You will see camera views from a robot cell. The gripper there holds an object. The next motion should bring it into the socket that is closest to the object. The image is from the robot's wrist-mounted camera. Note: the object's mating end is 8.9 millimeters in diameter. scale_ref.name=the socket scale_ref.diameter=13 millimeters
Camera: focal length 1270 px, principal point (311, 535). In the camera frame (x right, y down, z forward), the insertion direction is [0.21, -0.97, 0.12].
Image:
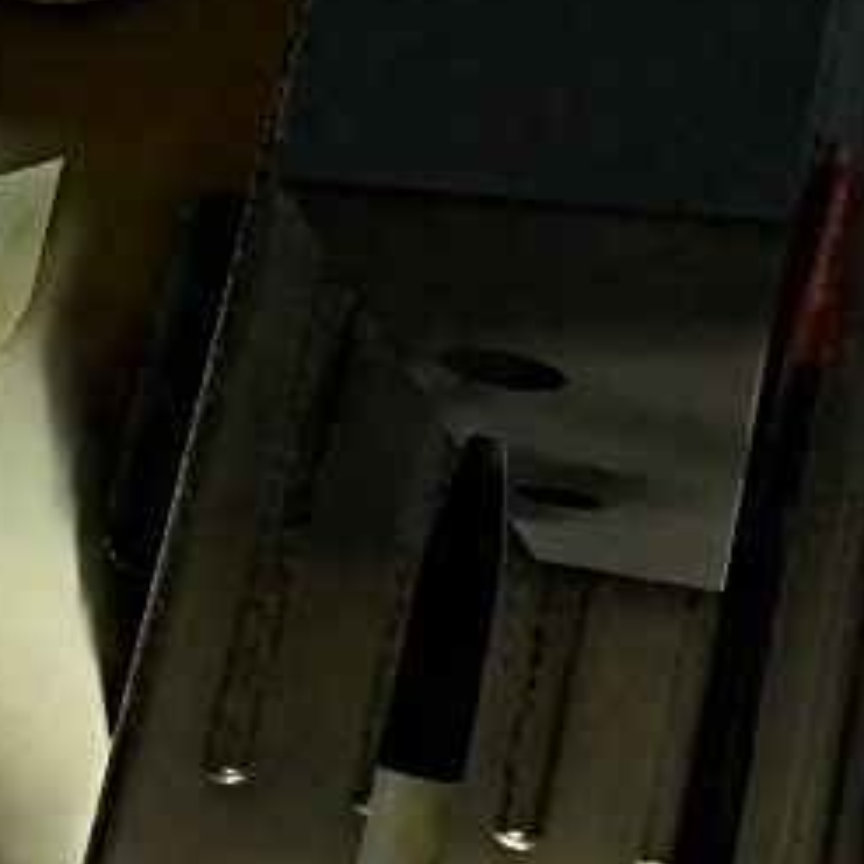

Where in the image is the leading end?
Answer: (487, 439)

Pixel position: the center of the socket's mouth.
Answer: (500, 370)

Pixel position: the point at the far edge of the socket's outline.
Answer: (497, 387)

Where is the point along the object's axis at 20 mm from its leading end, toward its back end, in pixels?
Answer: (447, 634)

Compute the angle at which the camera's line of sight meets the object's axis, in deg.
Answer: 79 deg

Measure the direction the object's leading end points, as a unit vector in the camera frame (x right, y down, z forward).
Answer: [0.21, -0.97, 0.10]

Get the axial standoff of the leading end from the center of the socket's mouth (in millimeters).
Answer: 7 mm

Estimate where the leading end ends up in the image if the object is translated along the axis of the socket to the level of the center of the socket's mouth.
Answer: (500, 375)
